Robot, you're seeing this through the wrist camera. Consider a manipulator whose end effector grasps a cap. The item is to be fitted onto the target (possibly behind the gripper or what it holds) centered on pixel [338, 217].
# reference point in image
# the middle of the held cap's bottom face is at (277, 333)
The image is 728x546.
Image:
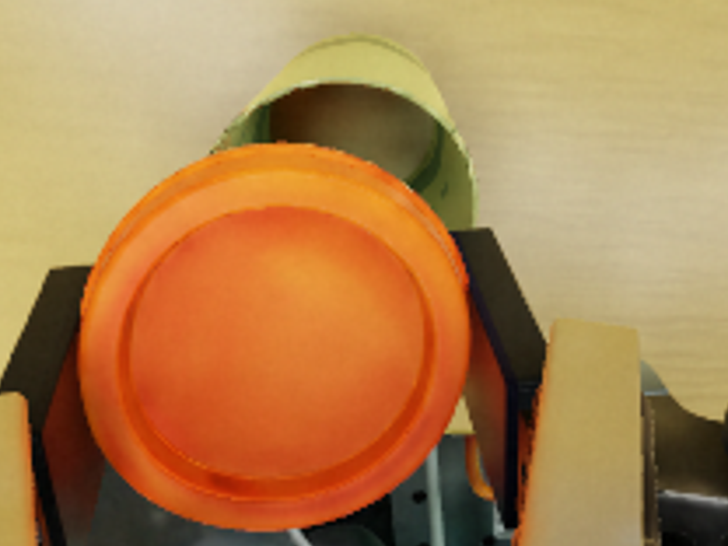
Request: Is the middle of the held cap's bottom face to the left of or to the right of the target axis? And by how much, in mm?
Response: left, 8.1 mm

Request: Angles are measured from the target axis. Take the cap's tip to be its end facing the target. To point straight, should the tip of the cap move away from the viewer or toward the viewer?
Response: toward

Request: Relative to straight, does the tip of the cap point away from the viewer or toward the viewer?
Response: away

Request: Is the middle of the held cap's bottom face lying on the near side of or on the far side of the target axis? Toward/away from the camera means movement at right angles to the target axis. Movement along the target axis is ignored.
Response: far side

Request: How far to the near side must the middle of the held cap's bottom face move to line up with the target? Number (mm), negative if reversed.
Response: 5.7
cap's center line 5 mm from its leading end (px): (276, 350)
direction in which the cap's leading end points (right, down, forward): [-0.10, -0.26, 0.96]
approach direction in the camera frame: [-0.07, -0.37, 0.93]
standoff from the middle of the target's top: 23.9 mm
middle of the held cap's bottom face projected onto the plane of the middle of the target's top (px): (284, 248)
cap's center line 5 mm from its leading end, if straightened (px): (275, 354)
